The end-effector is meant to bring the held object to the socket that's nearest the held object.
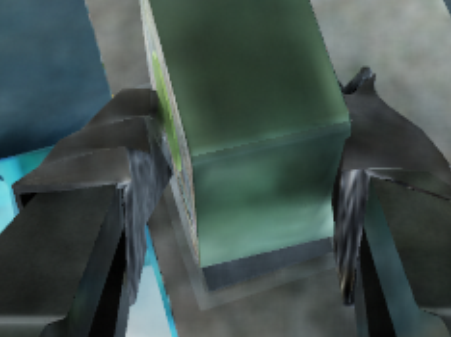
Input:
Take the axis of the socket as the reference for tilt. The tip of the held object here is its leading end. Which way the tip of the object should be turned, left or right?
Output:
It should be turned to the right.

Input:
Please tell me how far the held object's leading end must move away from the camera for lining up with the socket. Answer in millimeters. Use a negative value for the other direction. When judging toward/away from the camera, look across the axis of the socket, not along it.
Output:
0

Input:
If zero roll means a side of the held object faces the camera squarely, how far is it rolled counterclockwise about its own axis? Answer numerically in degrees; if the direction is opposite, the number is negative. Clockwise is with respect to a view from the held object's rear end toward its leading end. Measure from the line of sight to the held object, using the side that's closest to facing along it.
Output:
14.2

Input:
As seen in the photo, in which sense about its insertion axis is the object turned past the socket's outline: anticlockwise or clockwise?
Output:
clockwise

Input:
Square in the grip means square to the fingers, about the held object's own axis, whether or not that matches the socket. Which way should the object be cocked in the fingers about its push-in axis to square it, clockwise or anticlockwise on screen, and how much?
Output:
clockwise, 15.1°

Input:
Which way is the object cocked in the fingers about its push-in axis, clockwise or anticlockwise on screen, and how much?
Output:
anticlockwise, 15.1°

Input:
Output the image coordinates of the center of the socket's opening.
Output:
(239, 168)

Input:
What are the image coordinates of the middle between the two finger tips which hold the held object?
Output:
(245, 101)

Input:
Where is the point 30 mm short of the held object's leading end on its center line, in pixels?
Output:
(237, 54)

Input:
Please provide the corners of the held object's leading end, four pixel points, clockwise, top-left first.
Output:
(148, 72), (271, 45), (334, 239), (199, 271)

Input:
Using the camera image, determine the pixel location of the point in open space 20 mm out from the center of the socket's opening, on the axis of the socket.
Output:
(222, 110)

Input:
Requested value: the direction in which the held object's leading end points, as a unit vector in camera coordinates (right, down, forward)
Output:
[0.01, 0.52, 0.86]

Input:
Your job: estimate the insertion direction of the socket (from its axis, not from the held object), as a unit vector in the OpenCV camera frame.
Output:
[0.14, 0.51, 0.85]

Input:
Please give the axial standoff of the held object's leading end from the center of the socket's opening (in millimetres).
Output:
5 mm

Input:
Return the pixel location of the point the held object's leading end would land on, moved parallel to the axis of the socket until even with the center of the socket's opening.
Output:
(241, 166)

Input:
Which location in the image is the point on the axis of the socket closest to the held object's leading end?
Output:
(235, 154)

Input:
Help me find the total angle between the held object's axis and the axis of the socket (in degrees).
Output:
7.6 degrees
